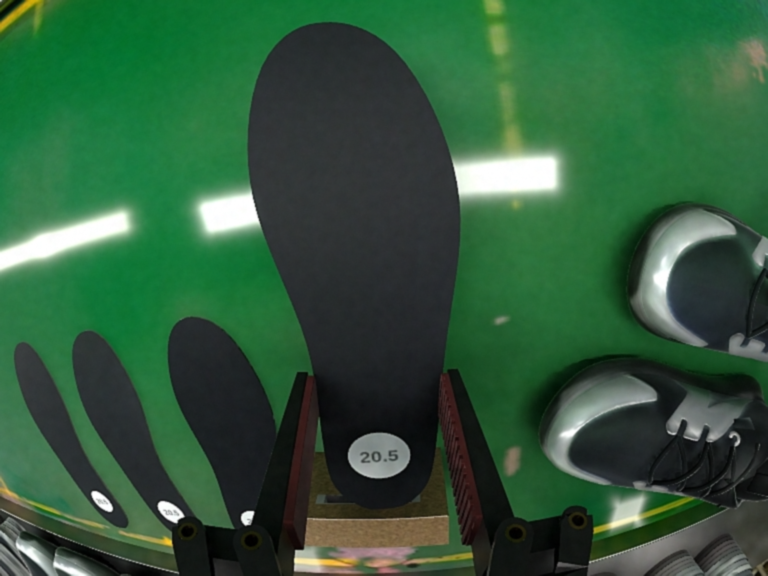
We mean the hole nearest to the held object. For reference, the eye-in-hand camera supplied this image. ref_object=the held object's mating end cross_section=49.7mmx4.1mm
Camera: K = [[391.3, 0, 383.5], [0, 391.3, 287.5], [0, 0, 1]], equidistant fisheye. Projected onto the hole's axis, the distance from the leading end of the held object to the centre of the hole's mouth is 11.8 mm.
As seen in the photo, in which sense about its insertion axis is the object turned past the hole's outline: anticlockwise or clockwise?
anticlockwise

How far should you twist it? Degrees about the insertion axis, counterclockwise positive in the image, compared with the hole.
-3.9

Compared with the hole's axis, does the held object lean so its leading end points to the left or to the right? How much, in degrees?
Right, 0.5°

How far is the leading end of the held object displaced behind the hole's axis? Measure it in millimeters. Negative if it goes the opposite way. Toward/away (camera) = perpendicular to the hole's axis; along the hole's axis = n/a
-19.1

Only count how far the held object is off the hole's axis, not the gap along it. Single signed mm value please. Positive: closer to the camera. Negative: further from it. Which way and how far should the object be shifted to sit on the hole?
-19.1

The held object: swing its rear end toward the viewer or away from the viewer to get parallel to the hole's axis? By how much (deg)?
Away, 2.5°

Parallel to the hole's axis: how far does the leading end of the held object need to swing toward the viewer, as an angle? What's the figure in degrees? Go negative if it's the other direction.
2.5
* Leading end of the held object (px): [385, 506]
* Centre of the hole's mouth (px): [367, 499]
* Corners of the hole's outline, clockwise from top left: [325, 495], [411, 493], [411, 501], [323, 503]
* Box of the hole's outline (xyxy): [323, 493, 411, 503]
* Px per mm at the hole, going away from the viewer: 1.1
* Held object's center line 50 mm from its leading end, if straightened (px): [375, 435]
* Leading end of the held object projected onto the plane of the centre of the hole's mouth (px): [387, 519]
